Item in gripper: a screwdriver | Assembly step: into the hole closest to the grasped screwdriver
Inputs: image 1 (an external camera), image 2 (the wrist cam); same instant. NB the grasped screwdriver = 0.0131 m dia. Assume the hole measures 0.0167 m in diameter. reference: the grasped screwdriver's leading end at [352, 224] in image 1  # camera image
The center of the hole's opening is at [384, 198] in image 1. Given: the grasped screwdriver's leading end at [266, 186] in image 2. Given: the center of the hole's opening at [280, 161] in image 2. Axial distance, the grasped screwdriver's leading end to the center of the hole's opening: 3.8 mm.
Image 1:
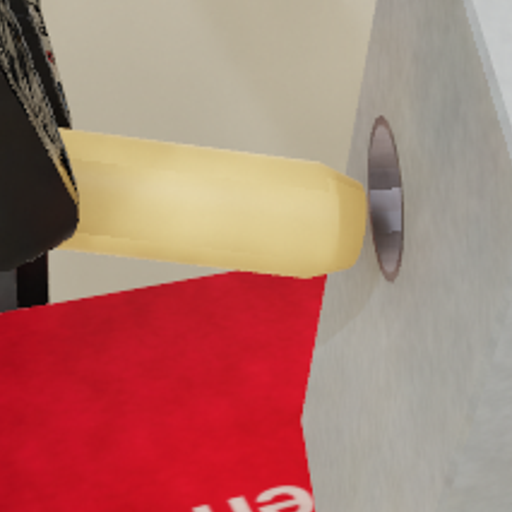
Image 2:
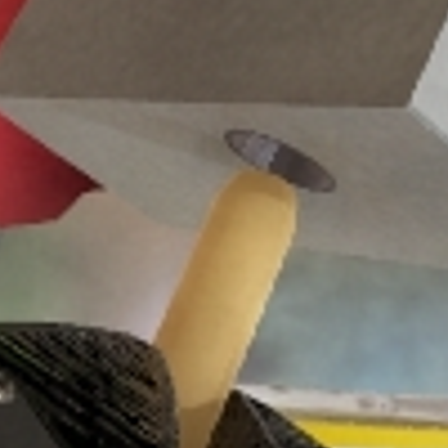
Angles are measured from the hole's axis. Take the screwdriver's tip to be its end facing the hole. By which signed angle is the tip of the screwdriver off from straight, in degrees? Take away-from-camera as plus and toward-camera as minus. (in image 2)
+12°

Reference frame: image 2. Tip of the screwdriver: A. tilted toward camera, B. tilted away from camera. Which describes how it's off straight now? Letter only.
B

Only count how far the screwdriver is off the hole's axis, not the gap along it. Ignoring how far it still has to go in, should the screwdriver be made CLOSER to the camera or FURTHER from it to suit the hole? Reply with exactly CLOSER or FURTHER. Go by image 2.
CLOSER

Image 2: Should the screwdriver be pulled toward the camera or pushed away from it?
pulled

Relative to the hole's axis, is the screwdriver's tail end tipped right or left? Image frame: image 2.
right

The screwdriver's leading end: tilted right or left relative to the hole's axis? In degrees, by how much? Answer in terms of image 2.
left, 3°
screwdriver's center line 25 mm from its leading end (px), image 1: [137, 197]
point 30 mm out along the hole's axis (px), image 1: [120, 214]
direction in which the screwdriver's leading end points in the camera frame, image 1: [0.94, 0.17, 0.29]
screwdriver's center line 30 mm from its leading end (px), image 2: [195, 357]
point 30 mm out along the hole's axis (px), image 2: [194, 336]
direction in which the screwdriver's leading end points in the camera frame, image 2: [0.34, -0.75, 0.57]
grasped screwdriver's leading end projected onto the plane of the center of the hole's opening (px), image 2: [276, 165]
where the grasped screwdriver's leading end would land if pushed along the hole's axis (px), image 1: [384, 222]

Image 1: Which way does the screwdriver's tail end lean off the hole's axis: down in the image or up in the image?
up

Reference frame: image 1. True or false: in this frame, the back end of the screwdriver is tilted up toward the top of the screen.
True
